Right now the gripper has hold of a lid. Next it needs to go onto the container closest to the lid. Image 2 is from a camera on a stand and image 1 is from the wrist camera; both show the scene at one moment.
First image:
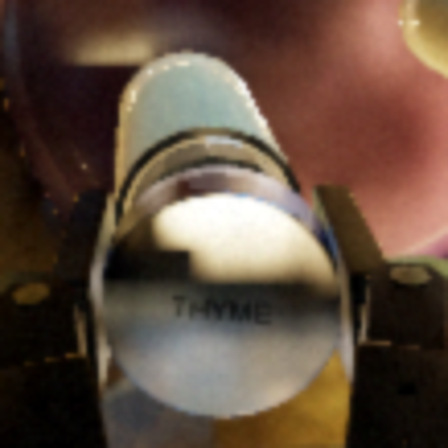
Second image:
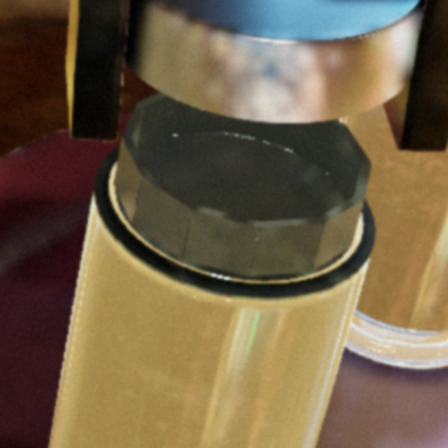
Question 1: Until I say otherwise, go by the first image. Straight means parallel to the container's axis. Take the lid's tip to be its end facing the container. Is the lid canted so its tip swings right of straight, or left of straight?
Right
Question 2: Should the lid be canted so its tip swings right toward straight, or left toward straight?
Left
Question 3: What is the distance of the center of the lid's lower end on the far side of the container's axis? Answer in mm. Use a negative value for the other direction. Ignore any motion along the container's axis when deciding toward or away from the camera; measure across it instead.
-1.7
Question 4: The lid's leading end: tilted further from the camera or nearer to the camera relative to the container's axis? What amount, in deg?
further, 2°
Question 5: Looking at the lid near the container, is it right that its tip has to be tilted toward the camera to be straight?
Yes
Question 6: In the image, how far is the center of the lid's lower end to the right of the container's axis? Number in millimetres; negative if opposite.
-0.5
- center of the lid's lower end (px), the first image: (219, 274)
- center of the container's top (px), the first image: (213, 238)
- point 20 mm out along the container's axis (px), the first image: (225, 287)
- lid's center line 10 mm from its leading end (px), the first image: (220, 301)
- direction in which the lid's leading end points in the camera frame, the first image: [0.03, -0.19, 0.98]
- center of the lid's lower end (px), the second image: (264, 41)
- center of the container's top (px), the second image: (247, 149)
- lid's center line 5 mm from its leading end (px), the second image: (268, 11)
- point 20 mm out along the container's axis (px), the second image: (274, 35)
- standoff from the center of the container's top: 17.8 mm
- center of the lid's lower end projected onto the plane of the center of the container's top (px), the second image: (241, 143)
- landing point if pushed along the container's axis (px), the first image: (209, 232)
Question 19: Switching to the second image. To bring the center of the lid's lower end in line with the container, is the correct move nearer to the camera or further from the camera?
nearer
